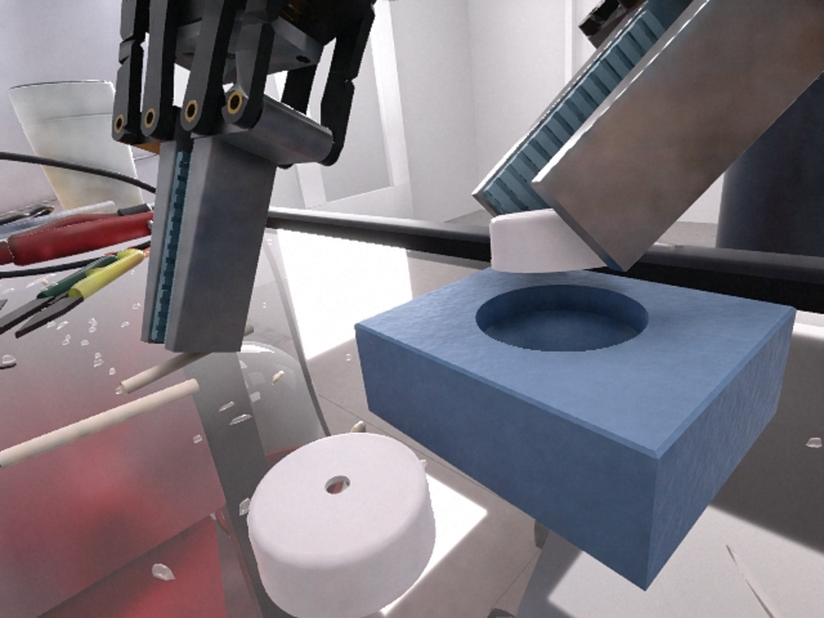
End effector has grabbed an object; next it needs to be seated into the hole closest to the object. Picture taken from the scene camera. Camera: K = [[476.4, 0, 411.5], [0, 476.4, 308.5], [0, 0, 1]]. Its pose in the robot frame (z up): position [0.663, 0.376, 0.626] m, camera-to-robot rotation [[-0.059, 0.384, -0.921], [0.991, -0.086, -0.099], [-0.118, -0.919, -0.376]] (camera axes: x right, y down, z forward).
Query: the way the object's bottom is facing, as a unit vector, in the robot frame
[0.18, 0.01, -0.98]

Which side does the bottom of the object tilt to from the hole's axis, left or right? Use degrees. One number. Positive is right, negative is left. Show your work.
Bottom at (559, 261)
10 mm back along its center line: (556, 216)
If it were straight, that would be at (559, 217)
The difference has a component of 2.3 px left
At about 4.73 px/mm, that's 2.3 / 4.73 = 0.5 mm
Its top leans asin(0.5 / 10) = 3° that way, so its bottom points right
=> 3

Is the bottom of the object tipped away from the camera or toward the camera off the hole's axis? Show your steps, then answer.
Bottom at (559, 261)
10 mm back along its center line: (556, 216)
If it were straight, that would be at (559, 217)
The difference has a component of 1.8 px away from the camera
At about 1.01 px/mm, that's 1.8 / 1.01 = 1.8 mm
Its top leans asin(1.8 / 10) = 10° that way, so its bottom points toward the camera
=> Toward

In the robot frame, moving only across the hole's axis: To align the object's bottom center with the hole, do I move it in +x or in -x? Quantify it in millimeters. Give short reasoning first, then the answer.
Move right ≈ -0.3 mm, along [0.21, 0.98, 0.00]
Move away from the camera ≈ -11.5 mm, along [-0.98, 0.21, 0.00]
x: -0.3 × 0.21 + -11.5 × -0.98 = 11.2 mm
=> +x, 11.2 mm

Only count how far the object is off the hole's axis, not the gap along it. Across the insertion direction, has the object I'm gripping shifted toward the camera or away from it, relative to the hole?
It has shifted away from the camera.

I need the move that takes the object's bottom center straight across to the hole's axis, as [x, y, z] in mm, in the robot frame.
[11.2, -2.8, 0.0]
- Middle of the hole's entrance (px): (557, 313)
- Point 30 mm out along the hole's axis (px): (557, 167)
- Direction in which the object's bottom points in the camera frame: [0.12, 0.97, 0.20]
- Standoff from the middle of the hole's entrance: 7.9 mm
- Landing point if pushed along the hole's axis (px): (559, 293)
